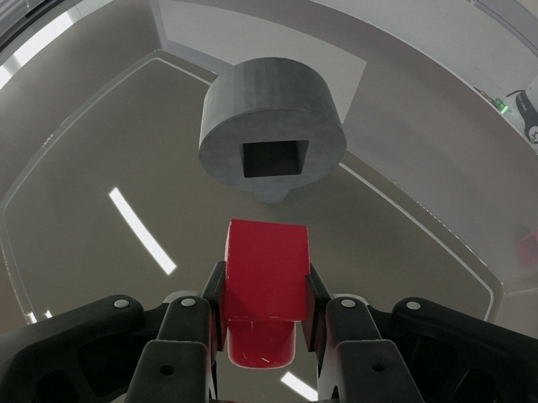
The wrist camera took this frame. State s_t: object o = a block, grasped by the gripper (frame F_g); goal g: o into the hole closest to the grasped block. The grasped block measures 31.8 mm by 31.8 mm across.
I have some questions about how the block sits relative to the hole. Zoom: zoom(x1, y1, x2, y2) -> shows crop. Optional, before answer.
zoom(90, 70, 420, 400)
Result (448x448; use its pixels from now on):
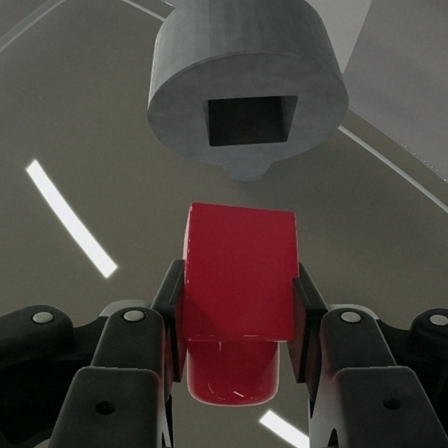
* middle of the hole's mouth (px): (249, 123)
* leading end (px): (234, 226)
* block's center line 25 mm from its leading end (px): (233, 300)
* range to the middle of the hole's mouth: 12.5 cm
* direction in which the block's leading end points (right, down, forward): [0.00, -0.87, 0.50]
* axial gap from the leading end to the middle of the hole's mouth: 39.8 mm
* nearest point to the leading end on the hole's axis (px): (259, 224)
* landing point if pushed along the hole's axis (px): (227, 124)
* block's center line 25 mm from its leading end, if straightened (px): (240, 301)
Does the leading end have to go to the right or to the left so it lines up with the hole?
right
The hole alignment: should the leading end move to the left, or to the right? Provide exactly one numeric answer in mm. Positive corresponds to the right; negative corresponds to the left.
8.5
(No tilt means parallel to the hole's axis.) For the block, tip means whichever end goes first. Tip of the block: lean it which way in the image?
Left
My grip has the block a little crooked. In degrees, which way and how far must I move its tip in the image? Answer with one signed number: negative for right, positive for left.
4°
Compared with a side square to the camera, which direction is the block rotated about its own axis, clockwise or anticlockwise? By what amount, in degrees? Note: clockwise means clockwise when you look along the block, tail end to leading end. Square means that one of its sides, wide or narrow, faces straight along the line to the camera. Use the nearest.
11° clockwise
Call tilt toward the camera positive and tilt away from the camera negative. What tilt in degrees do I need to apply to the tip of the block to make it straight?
+7°
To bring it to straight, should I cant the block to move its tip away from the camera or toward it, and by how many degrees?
Tip toward the camera, 7°
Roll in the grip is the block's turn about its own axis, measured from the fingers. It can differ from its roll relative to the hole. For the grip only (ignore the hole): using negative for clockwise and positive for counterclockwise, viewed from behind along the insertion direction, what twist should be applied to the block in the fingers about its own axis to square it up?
11°
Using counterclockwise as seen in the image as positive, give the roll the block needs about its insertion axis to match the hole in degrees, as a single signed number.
13
